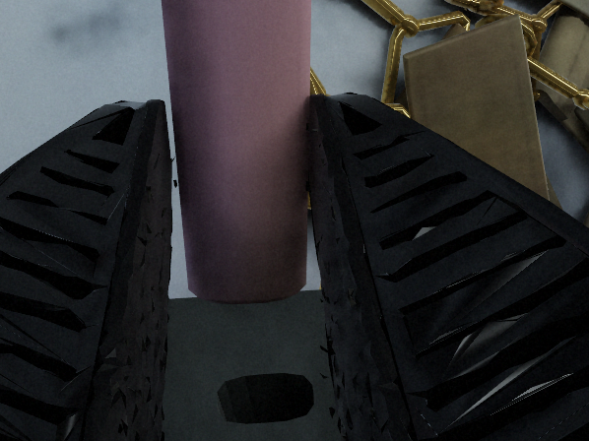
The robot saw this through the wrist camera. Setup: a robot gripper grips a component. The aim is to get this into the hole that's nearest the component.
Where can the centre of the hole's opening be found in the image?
(265, 398)
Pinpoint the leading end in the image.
(247, 290)
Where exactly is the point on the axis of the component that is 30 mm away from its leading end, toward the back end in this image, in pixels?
(238, 39)
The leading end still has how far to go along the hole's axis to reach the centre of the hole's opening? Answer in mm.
33 mm
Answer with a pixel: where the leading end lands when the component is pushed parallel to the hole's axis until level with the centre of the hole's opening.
(267, 392)
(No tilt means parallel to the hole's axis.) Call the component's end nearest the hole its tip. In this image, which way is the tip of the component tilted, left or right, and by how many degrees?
Left, 6.1 degrees
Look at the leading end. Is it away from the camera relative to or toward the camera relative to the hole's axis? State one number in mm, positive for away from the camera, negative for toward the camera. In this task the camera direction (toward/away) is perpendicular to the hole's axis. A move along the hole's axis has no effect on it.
1
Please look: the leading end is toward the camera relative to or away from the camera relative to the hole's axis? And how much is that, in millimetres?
Away, 1 mm
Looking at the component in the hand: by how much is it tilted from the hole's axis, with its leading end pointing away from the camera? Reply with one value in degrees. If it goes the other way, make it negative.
-18.7
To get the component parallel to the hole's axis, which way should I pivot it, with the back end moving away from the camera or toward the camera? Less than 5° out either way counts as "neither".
Toward
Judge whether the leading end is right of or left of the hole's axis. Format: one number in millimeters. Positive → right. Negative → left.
0
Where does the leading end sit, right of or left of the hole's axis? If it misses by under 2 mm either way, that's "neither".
neither
